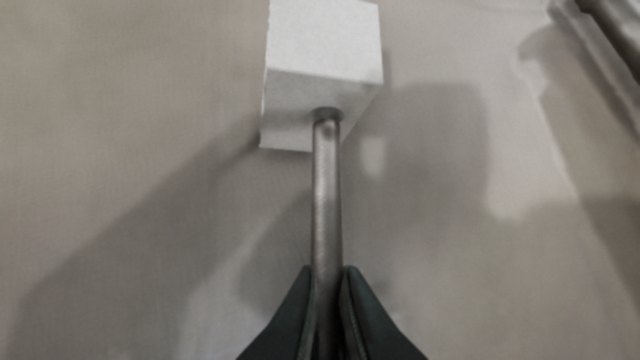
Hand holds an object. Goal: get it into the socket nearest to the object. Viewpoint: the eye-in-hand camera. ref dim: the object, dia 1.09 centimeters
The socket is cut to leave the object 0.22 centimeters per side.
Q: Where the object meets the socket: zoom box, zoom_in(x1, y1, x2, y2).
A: zoom_in(230, 40, 400, 210)
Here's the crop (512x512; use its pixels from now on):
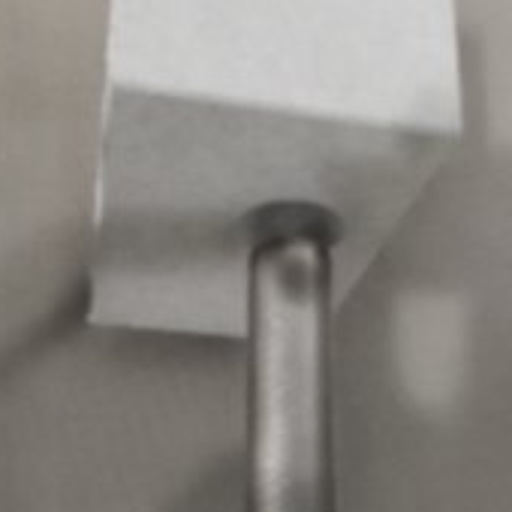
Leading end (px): (290, 256)
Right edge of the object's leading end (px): (331, 255)
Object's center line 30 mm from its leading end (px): (291, 474)
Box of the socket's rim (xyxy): [233, 200, 345, 257]
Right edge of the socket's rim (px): (346, 230)
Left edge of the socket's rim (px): (233, 231)
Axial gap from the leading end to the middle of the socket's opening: 5.6 mm
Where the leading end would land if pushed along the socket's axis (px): (289, 218)
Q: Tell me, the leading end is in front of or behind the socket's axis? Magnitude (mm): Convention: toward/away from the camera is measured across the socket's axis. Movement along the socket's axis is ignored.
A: In front, 3.2 mm
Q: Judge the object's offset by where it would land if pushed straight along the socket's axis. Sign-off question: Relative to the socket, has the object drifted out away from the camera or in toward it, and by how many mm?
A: In toward the camera, 3.2 mm
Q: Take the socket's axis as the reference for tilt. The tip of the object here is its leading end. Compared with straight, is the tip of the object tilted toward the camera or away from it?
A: The tip is tilted 4° away from the camera.
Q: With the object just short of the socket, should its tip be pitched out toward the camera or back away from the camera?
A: Out toward the camera
